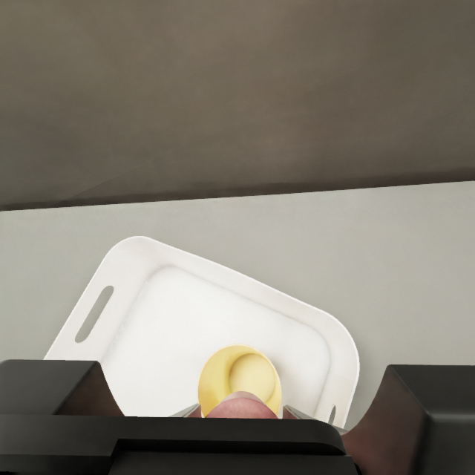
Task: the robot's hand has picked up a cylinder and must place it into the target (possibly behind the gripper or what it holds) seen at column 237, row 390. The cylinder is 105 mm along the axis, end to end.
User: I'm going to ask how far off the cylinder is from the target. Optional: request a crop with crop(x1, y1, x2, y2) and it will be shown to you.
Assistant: crop(170, 285, 360, 475)
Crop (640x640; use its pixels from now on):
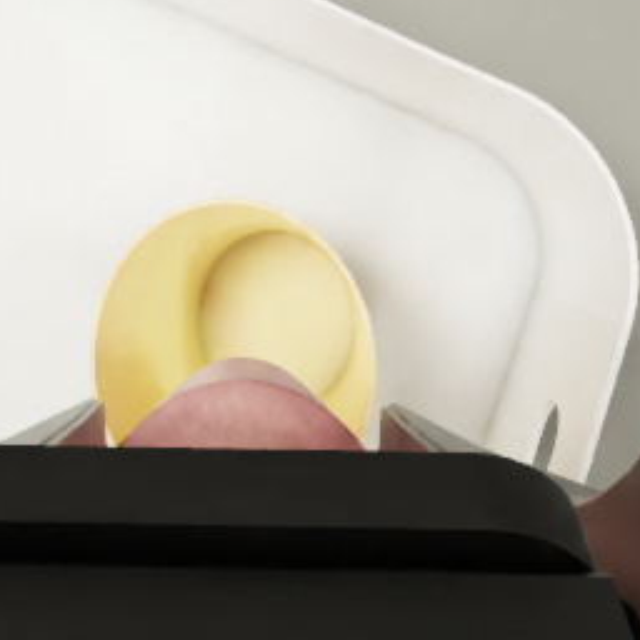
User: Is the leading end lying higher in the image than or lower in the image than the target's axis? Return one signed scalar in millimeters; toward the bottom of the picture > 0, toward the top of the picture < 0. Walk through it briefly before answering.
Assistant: Leading end at [242, 466], target at [227, 355]
Gap along the axis ≈ 18.5 mm
Pushed straight in, it lands at [257, 445]
Its miss has a component of 88.1 px toward the bottom of the picture
Scale that way ≈ 4.54 px/mm
Offset = 88.1 / 4.54 = 19.4 mm
Answer: 19.4
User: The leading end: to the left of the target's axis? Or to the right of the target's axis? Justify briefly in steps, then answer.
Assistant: Leading end at [242, 466], target at [227, 355]
Gap along the axis ≈ 18.5 mm
Pushed straight in, it lands at [257, 445]
Its miss has a component of 29.1 px to the right
Scale that way ≈ 3.84 px/mm
Offset = 29.1 / 3.84 = 7.6 mm
Answer: Right
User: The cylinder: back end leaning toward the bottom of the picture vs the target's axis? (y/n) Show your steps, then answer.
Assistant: Leading end at [242, 466]
10 mm back along its center line: [242, 473]
If it were straight, that would be at [233, 480]
The difference has a component of 7.0 px toward the top of the picture
At about 5.38 px/mm, that's 7.0 / 5.38 = 1.3 mm
Its back end leans asin(1.3 / 10) = 7° that way, so its leading end points toward the bottom of the picture
Answer: No
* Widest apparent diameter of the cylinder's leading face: 232 px
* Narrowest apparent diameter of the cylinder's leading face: 190 px
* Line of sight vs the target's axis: 15°
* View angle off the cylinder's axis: 7°
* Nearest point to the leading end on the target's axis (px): [211, 369]
